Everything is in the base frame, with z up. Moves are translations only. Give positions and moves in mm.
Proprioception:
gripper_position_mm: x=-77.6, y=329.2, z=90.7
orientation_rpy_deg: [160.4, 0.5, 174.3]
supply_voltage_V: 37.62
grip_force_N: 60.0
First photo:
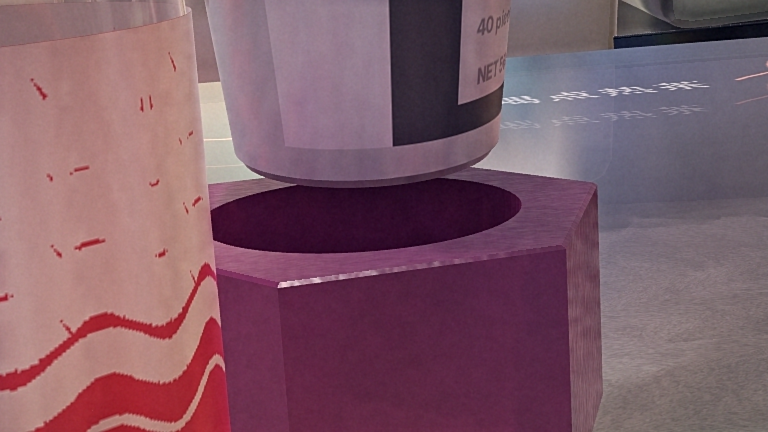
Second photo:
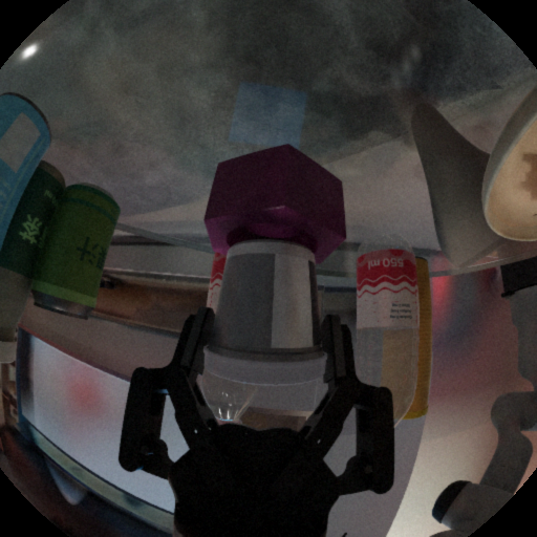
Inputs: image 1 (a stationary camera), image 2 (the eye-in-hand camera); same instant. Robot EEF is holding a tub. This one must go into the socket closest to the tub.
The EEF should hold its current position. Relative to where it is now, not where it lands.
x=0.0, y=0.0, z=0.0
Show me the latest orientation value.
[160.4, 0.5, 174.3]
